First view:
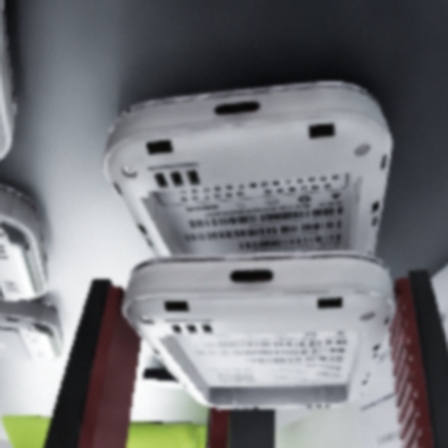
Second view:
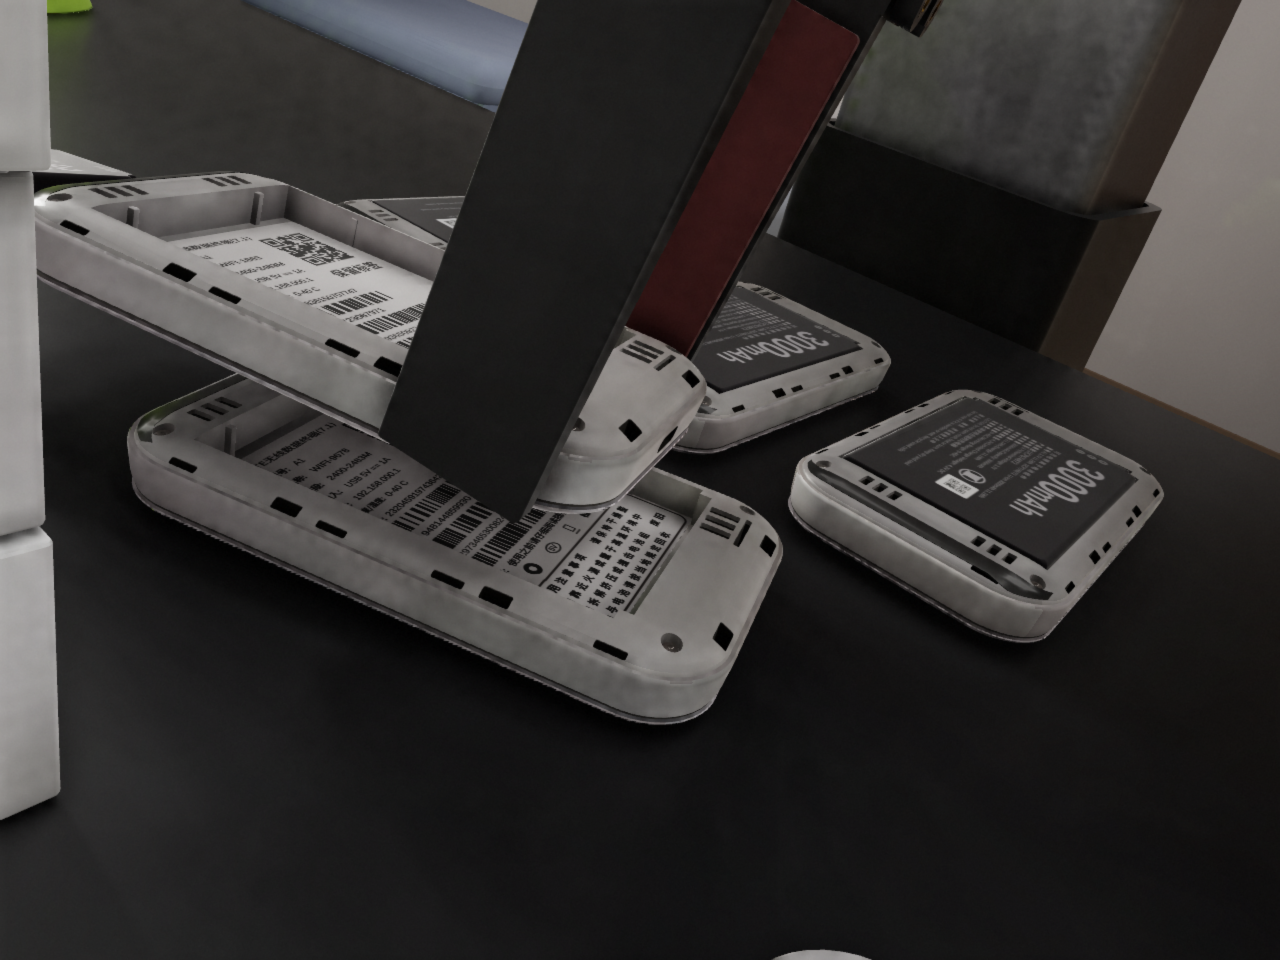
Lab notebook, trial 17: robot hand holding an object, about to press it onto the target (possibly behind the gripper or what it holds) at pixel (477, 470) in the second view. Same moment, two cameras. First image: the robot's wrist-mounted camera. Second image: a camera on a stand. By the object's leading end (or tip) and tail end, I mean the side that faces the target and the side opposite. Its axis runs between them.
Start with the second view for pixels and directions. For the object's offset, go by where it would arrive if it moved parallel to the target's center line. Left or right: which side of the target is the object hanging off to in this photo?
left
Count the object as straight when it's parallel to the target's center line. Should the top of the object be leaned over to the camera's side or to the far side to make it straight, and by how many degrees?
To the camera's side, 2 degrees.
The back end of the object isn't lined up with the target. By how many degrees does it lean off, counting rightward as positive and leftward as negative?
+4°
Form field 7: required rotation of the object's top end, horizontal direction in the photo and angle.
Left, 4°
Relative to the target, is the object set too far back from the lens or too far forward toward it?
Too far back from the lens, 11.3 mm.
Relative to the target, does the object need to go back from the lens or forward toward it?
Forward toward the lens, 11.3 mm.
